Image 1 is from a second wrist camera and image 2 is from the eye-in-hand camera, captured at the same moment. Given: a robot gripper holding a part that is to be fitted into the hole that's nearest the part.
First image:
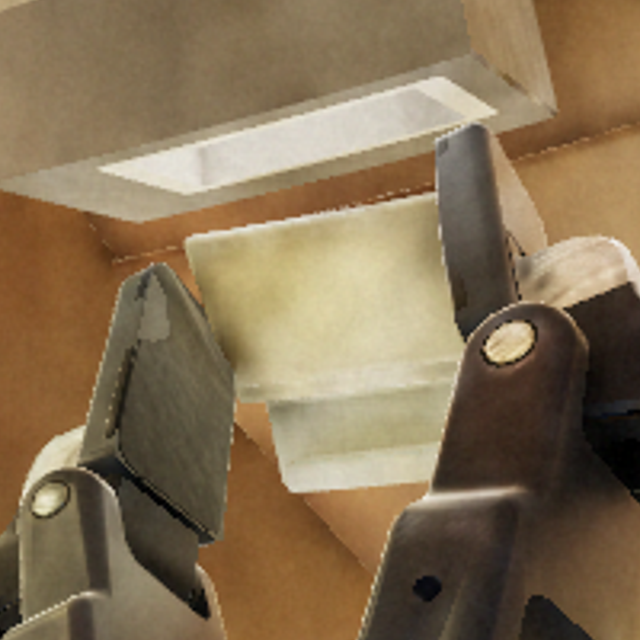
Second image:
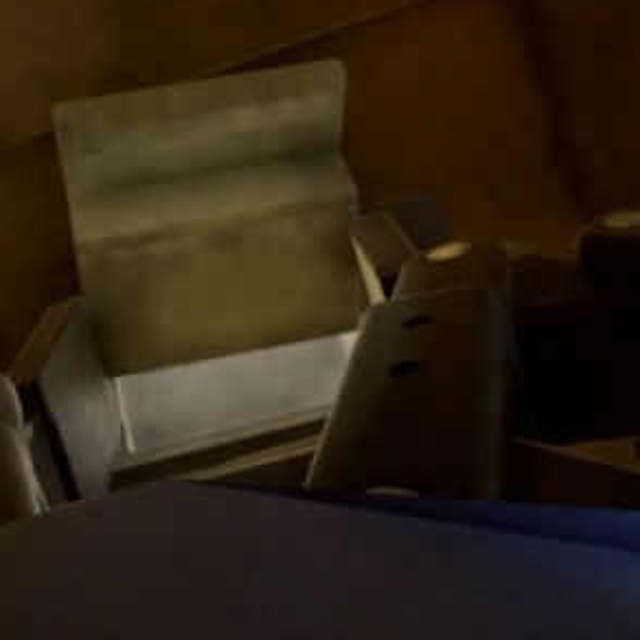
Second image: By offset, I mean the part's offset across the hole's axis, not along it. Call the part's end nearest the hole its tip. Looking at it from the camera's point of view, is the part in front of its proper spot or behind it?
behind
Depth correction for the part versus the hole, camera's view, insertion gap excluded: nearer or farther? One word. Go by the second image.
nearer
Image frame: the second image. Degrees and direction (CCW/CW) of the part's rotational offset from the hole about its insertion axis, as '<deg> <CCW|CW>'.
2 CW
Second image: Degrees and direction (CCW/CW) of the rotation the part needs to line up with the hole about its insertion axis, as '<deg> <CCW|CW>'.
2 CCW
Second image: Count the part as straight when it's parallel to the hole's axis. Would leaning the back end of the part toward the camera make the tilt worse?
No
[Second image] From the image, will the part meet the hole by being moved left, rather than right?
No
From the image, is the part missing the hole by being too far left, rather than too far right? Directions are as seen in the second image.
Yes
